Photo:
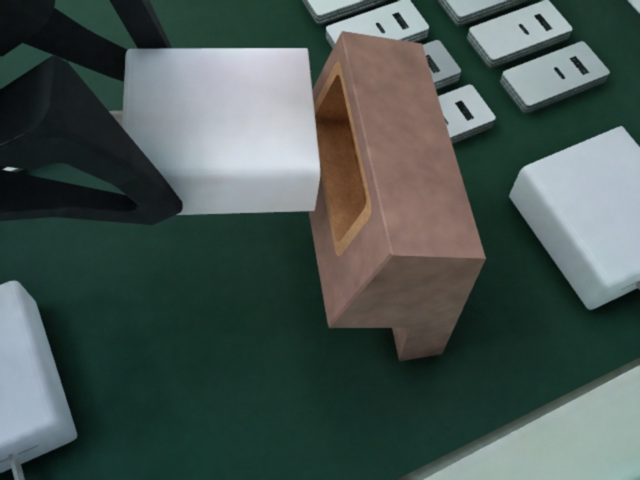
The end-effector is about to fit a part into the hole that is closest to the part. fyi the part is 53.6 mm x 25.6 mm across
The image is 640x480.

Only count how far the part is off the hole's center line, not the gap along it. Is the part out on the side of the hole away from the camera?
Yes
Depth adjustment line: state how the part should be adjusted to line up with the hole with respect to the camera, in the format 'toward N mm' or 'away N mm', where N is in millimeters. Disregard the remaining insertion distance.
toward 9 mm
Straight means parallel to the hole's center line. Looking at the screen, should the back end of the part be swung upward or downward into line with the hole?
upward
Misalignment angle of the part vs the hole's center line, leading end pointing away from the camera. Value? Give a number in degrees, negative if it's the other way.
-14.2
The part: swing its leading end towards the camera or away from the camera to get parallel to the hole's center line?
away
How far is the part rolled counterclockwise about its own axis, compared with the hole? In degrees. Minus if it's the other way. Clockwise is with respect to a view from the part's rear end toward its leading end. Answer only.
-1.5
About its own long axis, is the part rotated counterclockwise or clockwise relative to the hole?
clockwise
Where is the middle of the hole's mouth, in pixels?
(337, 157)
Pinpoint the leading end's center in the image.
(310, 129)
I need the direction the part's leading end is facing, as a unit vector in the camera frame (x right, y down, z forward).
[0.99, -0.03, 0.12]
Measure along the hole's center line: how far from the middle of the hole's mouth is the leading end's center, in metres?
0.007 m
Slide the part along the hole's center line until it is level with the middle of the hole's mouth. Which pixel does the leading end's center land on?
(330, 131)
